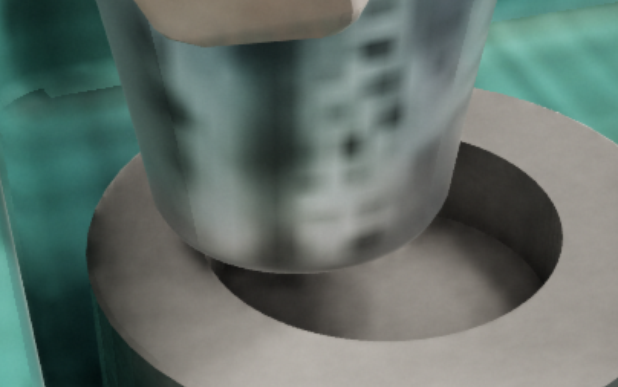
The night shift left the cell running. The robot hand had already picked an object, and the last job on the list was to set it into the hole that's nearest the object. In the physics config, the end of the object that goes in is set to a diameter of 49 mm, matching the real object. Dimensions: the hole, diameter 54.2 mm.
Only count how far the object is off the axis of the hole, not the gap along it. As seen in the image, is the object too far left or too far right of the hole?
Too far left
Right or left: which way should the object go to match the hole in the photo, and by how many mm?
Right, 12.0 mm
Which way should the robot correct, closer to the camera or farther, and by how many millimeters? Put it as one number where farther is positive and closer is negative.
-2.7 mm
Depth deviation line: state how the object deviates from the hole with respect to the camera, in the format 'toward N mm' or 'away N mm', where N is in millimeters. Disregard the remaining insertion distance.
away 2.7 mm
